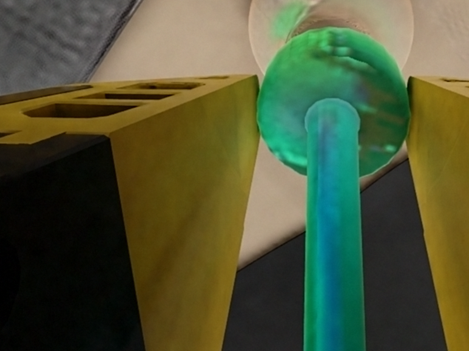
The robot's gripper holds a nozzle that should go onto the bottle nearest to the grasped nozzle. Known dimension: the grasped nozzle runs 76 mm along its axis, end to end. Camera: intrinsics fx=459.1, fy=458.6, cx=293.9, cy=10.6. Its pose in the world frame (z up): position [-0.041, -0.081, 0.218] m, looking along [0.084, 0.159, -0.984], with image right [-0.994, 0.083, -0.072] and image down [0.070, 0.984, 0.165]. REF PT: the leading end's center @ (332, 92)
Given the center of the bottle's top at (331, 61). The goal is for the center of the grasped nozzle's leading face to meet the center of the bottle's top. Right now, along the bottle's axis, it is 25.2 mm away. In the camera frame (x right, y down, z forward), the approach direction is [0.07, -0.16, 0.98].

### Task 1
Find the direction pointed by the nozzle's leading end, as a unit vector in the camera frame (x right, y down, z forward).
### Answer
[0.09, -0.30, 0.95]

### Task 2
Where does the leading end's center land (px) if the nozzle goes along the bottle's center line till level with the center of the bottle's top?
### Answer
(331, 61)

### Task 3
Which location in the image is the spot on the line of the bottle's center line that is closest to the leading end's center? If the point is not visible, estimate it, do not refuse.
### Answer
(331, 92)

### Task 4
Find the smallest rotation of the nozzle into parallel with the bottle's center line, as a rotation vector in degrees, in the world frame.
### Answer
[8, -2, 0]

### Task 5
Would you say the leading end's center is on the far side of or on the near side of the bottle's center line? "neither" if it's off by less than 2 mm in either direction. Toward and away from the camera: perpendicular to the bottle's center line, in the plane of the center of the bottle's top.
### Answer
neither

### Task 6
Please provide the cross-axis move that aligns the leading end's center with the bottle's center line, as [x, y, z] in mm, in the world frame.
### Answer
[0.3, 0.0, 0.0]

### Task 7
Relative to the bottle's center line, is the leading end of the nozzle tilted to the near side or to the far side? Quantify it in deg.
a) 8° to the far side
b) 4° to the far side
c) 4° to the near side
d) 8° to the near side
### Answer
d

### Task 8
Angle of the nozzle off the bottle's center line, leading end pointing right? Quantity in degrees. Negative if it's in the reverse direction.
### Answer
1
